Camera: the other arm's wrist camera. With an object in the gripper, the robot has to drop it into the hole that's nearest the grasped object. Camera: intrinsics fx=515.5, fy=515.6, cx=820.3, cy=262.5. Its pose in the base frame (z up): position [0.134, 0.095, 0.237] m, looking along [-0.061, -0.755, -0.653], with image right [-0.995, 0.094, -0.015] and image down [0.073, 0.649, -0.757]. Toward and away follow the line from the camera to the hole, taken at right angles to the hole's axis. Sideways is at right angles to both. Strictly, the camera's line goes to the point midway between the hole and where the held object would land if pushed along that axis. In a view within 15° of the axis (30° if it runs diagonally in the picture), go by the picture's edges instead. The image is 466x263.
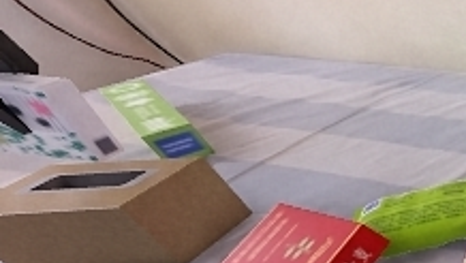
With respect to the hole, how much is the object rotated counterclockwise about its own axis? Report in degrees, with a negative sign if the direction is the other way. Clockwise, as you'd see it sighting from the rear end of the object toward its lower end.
-5
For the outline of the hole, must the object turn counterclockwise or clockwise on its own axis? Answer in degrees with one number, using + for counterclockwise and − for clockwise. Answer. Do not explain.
5
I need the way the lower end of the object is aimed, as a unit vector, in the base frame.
[0.16, 0.01, -0.99]
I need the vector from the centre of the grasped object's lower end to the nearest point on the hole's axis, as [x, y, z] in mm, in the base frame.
[4.2, 0.5, 0.0]
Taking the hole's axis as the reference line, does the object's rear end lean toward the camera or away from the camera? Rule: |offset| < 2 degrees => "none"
toward
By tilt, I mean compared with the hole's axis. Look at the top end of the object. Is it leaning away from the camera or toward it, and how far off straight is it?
Toward the camera, 7 degrees
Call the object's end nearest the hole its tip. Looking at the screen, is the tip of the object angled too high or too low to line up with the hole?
Too low
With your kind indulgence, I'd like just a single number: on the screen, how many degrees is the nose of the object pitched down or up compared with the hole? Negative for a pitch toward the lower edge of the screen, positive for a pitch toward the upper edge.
-6°
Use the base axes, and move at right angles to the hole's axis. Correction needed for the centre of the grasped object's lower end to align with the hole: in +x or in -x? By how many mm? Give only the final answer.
4 mm +x
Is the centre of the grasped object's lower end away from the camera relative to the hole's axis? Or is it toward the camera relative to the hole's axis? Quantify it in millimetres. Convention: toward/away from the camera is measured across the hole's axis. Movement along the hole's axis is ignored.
Unclear from this view: probably between 8 mm toward and 8 mm away. I'd look again from closer, or from another side.
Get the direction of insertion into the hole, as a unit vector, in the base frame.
[0.00, 0.00, -1.00]
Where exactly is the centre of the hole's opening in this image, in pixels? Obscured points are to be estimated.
[89, 180]
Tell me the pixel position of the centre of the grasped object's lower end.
[67, 152]
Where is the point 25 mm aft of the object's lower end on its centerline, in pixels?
[36, 117]
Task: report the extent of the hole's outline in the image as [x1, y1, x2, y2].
[25, 170, 149, 191]
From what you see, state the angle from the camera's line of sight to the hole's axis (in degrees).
73
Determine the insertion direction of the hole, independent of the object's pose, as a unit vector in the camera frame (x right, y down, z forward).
[0.02, 0.76, 0.65]
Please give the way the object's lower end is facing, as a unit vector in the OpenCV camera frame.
[-0.14, 0.76, 0.63]
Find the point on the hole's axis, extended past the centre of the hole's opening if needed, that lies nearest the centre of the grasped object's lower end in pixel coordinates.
[59, 153]
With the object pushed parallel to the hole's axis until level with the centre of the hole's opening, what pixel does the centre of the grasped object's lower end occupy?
[96, 179]
